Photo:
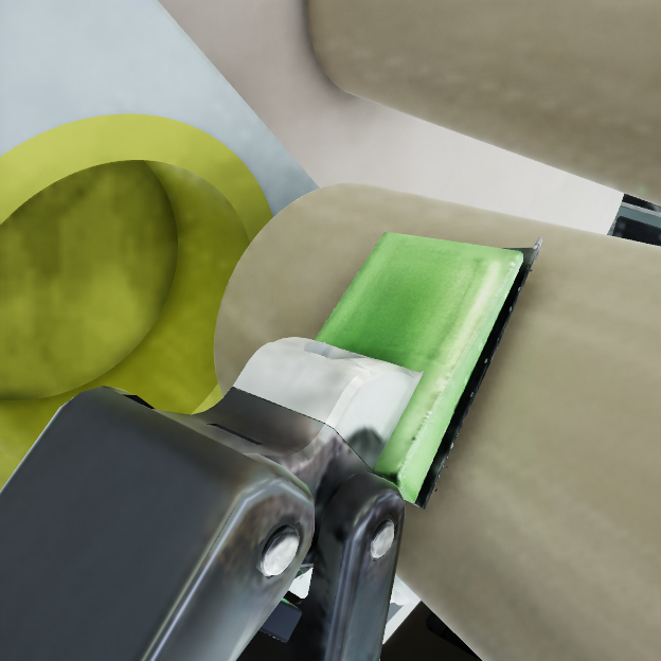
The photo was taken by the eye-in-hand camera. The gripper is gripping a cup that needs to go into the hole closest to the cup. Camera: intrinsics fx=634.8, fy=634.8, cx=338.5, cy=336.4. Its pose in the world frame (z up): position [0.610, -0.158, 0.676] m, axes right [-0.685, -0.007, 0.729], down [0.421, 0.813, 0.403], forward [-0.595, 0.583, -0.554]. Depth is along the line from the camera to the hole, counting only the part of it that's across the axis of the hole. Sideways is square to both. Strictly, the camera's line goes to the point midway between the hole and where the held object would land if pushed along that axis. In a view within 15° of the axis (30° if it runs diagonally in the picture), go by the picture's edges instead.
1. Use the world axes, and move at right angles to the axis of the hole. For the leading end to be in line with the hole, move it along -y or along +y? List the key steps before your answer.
Move toward the bottom of the picture ≈ 25.4 mm, along [0.75, 0.66, 0.00]
Move to the far side ≈ -33.8 mm, along [-0.66, 0.75, 0.00]
y: 25.4 × 0.66 + -33.8 × 0.75 = -8.6 mm
So: -y
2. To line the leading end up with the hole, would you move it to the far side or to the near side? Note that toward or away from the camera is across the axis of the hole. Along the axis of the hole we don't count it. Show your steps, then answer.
Leading end at x=324, y=314, hole at x=129, y=324
Gap along the axis ≈ 18.7 mm
Pushed straight in, it lands at x=273, y=287
Its miss has a component of 101.7 px to the far side
Scale that way ≈ 3.01 px/mm
Offset = 101.7 / 3.01 = 33.8 mm
So: Near side
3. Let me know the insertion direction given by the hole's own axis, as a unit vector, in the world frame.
[0.00, 0.00, -1.00]
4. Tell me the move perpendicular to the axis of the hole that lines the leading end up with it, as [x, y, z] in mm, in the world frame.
[41.4, -8.7, 0.0]
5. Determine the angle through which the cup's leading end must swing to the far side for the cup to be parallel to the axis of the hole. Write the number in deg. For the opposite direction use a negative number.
-6
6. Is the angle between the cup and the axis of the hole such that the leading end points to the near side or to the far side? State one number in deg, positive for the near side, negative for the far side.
-6
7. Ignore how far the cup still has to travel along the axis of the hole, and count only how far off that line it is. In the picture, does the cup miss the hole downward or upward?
It misses upward in the picture.
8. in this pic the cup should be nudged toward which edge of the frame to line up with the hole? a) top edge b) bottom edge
b
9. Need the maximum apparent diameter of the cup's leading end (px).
267 px
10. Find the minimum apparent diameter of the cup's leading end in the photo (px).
180 px
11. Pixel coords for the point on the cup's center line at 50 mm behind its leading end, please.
x=490, y=403
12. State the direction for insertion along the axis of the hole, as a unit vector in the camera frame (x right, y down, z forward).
[-0.73, -0.40, 0.55]
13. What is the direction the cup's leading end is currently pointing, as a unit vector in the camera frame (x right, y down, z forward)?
[-0.67, -0.37, 0.64]
